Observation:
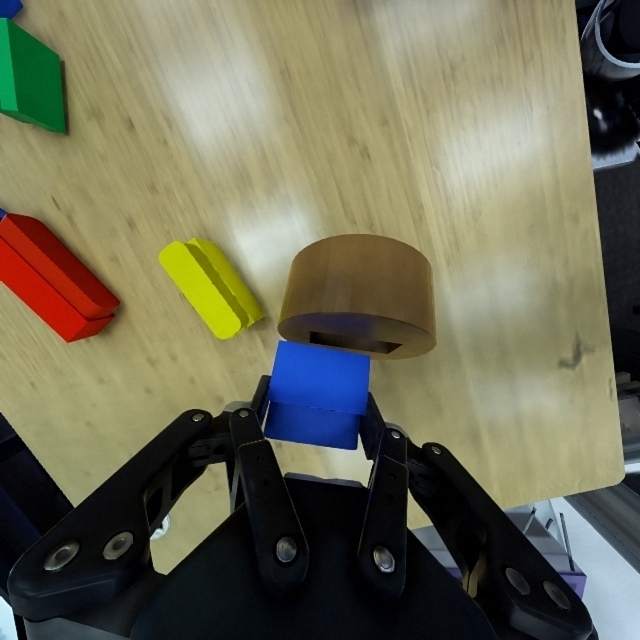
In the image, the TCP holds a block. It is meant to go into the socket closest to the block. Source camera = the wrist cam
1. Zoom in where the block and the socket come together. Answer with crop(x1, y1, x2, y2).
crop(210, 260, 440, 490)
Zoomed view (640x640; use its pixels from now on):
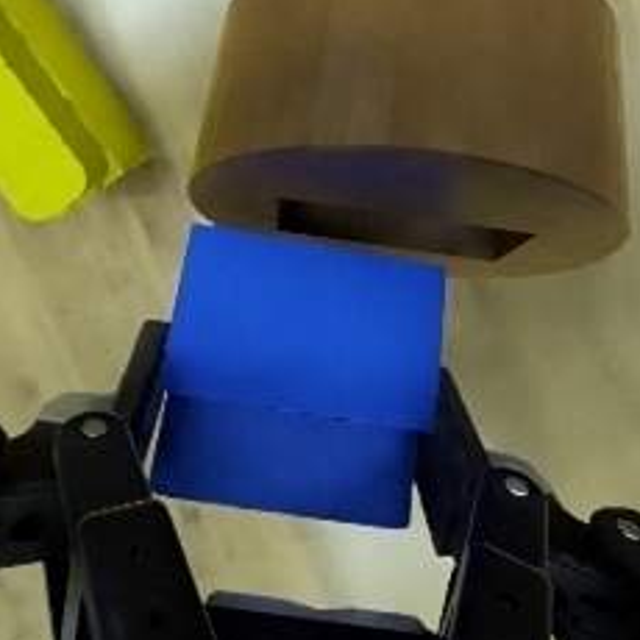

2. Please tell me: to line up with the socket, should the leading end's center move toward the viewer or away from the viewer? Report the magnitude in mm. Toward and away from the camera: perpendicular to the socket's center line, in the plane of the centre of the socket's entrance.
Can't tell exactly from this view: probably between 4 mm toward and 8 mm away. A closer look or another angle would help.

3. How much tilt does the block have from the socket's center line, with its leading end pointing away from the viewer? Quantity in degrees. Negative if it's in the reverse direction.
-0.6

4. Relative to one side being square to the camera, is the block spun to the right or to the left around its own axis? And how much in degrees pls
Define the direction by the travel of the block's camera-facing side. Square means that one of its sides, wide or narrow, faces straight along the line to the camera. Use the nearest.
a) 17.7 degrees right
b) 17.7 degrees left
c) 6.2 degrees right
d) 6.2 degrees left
c

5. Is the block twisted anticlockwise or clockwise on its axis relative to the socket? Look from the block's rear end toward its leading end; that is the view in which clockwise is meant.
Clockwise

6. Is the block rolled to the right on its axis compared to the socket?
Yes

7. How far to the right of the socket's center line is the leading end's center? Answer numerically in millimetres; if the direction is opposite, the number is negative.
-21

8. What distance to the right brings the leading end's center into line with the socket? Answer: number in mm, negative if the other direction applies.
+21

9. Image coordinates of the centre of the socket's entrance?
(394, 232)

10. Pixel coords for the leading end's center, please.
(313, 257)

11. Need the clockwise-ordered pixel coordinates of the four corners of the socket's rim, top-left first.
(274, 196), (538, 234), (495, 261), (276, 230)

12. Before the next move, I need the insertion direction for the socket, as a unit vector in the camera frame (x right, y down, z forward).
[0.14, -0.92, 0.36]

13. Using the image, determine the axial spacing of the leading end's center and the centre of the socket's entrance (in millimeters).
9 mm

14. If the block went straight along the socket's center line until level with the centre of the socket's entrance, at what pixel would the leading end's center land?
(317, 224)
